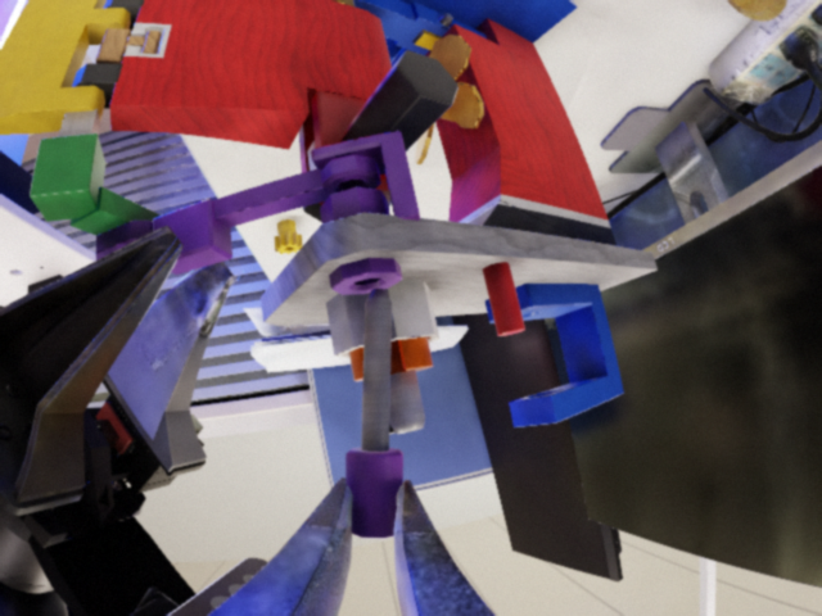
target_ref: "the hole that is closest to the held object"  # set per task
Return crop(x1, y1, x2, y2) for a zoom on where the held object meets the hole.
crop(300, 230, 460, 390)
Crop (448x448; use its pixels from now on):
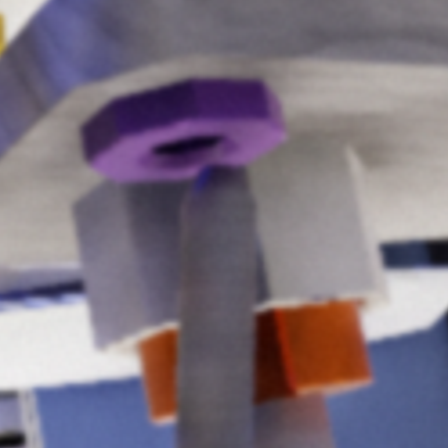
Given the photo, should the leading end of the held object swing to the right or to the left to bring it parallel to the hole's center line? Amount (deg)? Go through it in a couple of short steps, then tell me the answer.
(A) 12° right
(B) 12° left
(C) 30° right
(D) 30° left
Leading end at (221, 168)
20 mm back along its center line: (214, 381)
If it were straight, that would be at (260, 377)
The difference has a component of 45.1 px to the left
At about 11.07 px/mm, that's 45.1 / 11.07 = 4.1 mm
Its back end leans asin(4.1 / 20) = 12° that way, so its leading end points to the right
=> B
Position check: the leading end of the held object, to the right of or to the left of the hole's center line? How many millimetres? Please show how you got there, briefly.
Leading end at (221, 168), hole at (188, 153)
Gap along the axis ≈ 2.2 mm
Pushed straight in, it lands at (217, 146)
Its miss has a component of 29.8 px to the right
Scale that way ≈ 10.63 px/mm
Offset = 29.8 / 10.63 = 2.8 mm
=> 2.8 mm right
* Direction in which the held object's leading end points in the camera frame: [0.01, -0.98, 0.21]
